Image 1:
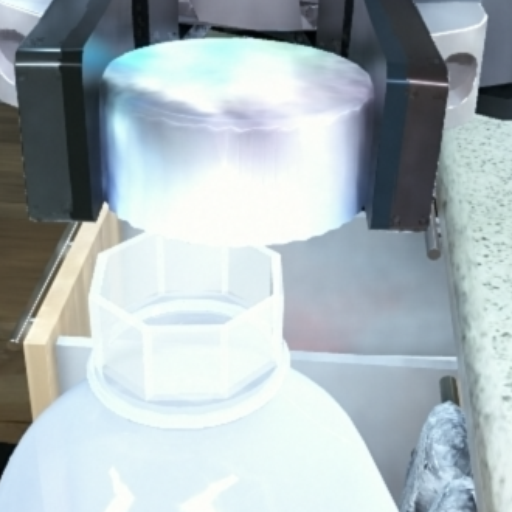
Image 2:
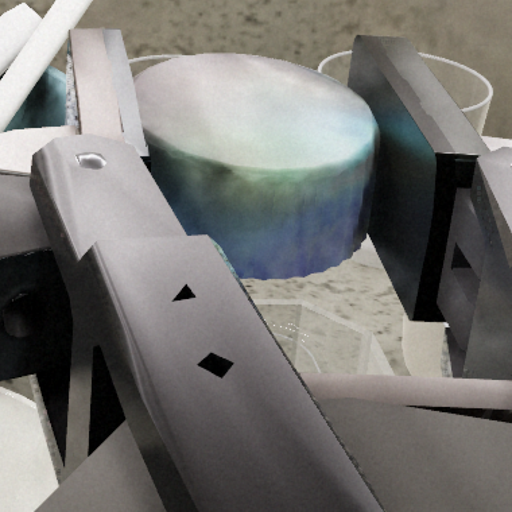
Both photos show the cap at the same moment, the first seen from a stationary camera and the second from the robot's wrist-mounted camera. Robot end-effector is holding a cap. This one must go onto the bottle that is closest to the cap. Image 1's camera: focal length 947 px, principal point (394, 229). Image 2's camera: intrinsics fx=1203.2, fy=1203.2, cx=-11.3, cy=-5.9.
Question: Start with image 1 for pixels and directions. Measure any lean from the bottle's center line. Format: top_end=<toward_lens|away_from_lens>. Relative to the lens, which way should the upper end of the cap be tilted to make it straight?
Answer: top_end=toward_lens

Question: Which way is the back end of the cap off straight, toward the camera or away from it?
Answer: Away from the camera, by 4.1°.

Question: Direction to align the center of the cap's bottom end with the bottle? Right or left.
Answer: Left

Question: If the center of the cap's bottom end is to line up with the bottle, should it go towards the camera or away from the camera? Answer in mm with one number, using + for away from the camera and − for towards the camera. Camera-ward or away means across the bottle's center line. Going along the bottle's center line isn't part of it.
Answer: 7.3

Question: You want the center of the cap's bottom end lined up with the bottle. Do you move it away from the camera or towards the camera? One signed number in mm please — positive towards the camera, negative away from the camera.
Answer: -7.3
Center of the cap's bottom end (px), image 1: (238, 186)
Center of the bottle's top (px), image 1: (189, 275)
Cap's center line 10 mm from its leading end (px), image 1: (238, 113)
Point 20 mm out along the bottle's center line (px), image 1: (186, 150)
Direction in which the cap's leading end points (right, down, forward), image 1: [-0.08, 0.89, 0.45]
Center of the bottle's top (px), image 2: (286, 355)
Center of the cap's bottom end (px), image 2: (238, 205)
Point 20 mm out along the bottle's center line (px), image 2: (302, 223)
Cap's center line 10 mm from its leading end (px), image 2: (246, 140)
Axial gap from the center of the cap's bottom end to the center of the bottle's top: 18.6 mm
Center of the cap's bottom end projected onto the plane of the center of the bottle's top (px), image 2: (226, 323)
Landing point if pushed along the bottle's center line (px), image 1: (236, 304)

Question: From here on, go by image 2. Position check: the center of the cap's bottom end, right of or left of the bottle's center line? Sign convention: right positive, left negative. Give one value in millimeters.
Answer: -8.5

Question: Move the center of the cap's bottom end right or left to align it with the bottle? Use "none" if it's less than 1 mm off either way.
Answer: Right
